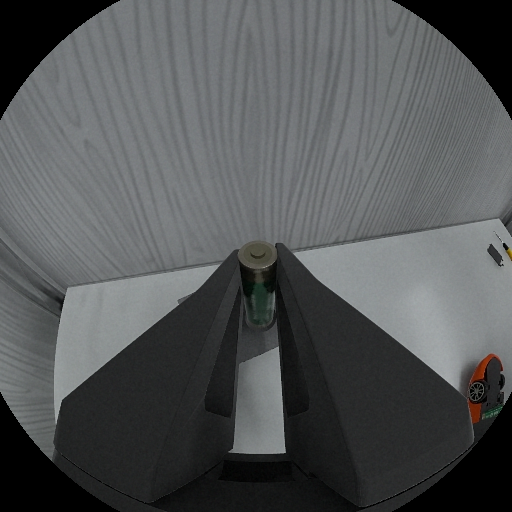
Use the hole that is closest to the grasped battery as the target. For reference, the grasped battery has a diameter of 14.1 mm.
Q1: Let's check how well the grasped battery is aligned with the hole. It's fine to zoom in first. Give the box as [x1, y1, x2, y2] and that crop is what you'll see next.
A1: [160, 220, 340, 400]
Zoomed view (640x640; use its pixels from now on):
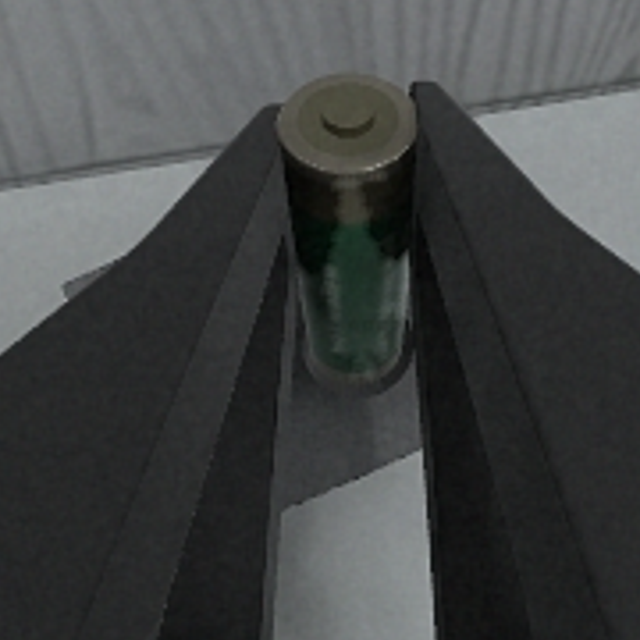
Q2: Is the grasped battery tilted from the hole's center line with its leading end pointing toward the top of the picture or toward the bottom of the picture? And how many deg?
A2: down, 28°
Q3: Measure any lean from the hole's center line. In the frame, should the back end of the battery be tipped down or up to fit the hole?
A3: down
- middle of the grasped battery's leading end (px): (355, 344)
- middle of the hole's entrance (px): (357, 344)
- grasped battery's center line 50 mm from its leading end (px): (348, 110)
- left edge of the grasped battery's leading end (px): (309, 344)
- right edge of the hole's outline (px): (413, 343)
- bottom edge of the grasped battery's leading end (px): (355, 386)
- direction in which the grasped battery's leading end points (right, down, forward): [0.03, 0.69, 0.72]
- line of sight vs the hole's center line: 2°
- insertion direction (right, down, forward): [0.02, 0.27, 0.96]
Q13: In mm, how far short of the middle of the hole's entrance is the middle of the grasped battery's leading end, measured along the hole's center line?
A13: Hard to tell from nearly end-on: roughly 0 to 9 mm. A look from the side would help.
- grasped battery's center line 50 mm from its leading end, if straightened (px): (357, 365)
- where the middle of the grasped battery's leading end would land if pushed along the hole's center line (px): (355, 343)
